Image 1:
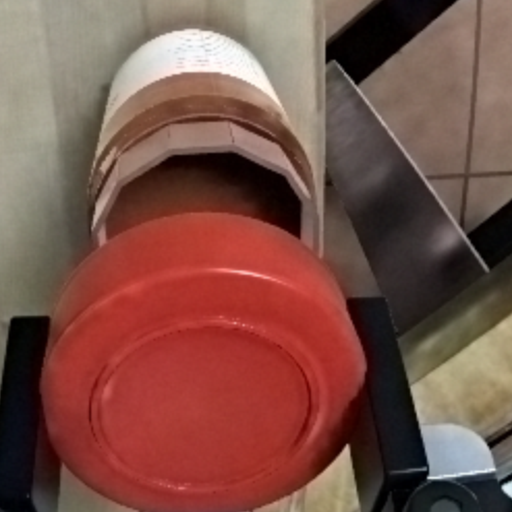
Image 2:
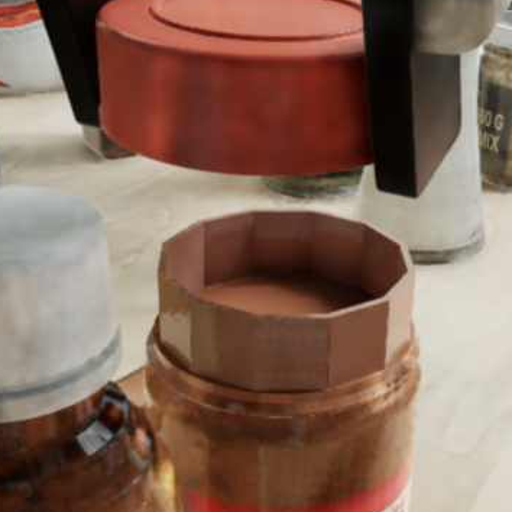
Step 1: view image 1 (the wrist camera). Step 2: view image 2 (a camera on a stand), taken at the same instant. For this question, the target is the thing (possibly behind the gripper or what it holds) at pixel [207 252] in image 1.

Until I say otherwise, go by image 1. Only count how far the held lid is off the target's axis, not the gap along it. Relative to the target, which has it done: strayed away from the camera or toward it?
away

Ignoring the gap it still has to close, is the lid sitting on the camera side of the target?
No

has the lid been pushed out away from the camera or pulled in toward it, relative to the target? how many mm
pushed out away from the camera, 4 mm

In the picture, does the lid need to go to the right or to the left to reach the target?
It needs to go to the right.

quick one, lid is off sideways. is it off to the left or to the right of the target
to the left

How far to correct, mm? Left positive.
-3 mm
